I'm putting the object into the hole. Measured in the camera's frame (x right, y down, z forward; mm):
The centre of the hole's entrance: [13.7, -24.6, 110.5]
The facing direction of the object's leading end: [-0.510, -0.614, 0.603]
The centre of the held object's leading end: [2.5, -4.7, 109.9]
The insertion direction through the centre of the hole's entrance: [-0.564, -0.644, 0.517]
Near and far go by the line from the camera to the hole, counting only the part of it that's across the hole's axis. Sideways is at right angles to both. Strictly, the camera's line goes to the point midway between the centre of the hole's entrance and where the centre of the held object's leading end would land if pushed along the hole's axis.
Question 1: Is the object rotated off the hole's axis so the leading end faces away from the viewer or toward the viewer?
Away

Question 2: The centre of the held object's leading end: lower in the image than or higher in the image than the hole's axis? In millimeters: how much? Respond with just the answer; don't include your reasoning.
Lower, 21.8 mm

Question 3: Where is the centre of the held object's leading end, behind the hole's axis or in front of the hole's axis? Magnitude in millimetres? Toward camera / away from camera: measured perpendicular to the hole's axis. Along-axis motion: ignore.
In front, 0.3 mm
